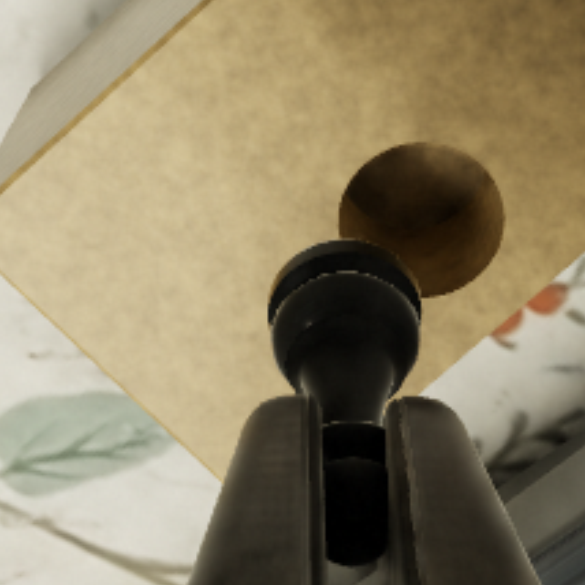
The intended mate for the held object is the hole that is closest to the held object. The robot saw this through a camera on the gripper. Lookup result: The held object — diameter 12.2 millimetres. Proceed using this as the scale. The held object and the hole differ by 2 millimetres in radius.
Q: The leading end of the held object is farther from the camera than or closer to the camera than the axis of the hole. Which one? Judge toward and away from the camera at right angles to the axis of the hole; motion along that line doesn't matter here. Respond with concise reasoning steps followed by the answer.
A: Leading end at (344, 299), hole at (421, 221)
Gap along the axis ≈ 22.4 mm
Pushed straight in, it lands at (340, 177)
Its miss has a component of 51.5 px closer to the camera
Scale that way ≈ 9.63 px/mm
Offset = 51.5 / 9.63 = 5.3 mm
Answer: Closer

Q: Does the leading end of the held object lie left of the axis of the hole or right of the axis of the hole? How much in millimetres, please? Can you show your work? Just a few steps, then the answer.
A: Leading end at (344, 299), hole at (421, 221)
Gap along the axis ≈ 22.4 mm
Pushed straight in, it lands at (340, 177)
Its miss has a component of 76.5 px left
Scale that way ≈ 10.28 px/mm
Offset = 76.5 / 10.28 = 7.4 mm
Answer: 7.4 mm left

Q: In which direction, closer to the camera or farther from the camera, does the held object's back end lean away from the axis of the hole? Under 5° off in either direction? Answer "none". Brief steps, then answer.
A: If it were straight, the held object would be seen about 30° from end-on
It's seen about 40° from end-on
Its back end leans 40 - 30 = 10° farther from the camera, so its leading end points closer to the camera
Answer: Farther

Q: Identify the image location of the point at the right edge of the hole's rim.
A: (504, 213)

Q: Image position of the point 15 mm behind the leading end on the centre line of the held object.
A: (349, 444)

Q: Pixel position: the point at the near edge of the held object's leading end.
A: (337, 235)

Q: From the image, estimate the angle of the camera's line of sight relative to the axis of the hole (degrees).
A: 27

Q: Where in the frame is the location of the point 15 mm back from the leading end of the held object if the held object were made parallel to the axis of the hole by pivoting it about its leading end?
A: (348, 412)

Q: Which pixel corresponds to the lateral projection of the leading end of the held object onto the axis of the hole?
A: (441, 350)
